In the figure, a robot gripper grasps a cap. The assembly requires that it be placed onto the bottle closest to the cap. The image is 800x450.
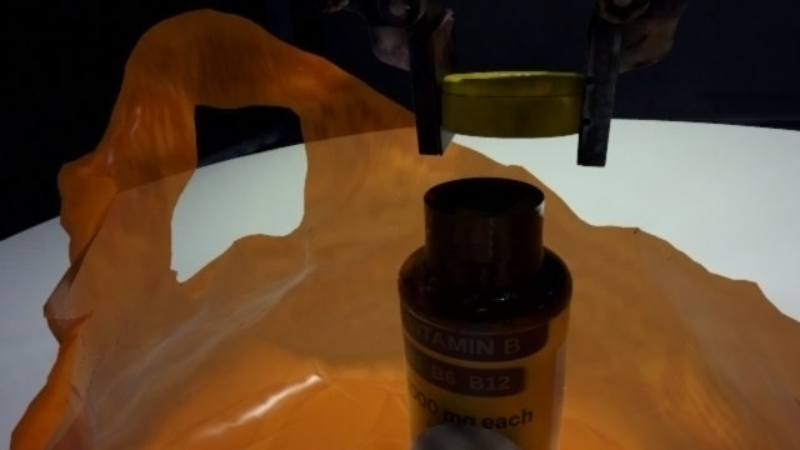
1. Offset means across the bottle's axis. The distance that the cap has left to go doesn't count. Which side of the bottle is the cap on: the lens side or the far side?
the far side
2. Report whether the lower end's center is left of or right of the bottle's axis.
Right
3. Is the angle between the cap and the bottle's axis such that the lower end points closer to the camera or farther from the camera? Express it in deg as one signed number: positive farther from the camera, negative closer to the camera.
-4.9
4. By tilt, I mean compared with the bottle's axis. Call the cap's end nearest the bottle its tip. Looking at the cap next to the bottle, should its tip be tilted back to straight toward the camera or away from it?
Its tip should be tilted back away from the camera.
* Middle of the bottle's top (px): (483, 195)
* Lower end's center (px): (511, 127)
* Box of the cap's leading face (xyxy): [442, 119, 584, 138]
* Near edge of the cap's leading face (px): (513, 138)
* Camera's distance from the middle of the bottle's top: 14.6 cm
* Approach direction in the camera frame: [0.06, 0.92, 0.39]
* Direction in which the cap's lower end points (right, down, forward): [0.02, 0.95, 0.31]
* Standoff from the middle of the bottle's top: 14.9 mm
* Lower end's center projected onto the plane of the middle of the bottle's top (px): (510, 177)
